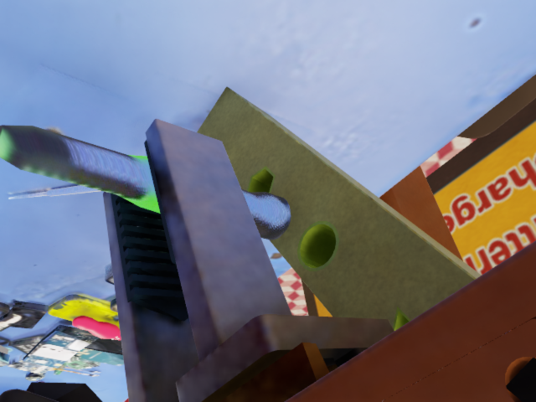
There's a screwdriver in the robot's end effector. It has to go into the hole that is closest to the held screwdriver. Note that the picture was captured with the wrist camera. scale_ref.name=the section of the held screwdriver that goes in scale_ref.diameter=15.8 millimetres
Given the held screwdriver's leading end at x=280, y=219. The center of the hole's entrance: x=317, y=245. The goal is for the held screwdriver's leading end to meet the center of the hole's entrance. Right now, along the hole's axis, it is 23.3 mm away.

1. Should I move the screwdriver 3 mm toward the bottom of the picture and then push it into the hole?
No. Swing the screwdriver's tail end 7° toward the top of the picture, pivoting on its leading end. Then make that move, and slide it straight in.
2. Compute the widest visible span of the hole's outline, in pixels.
45 px
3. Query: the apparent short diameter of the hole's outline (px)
33 px
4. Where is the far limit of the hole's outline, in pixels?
x=302, y=238
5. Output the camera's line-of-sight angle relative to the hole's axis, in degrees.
43°
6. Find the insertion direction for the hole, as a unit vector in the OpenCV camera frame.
[0.69, 0.35, 0.63]
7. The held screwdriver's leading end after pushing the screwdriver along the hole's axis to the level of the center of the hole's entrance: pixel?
x=320, y=238
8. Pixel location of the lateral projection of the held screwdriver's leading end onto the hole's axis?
x=276, y=227
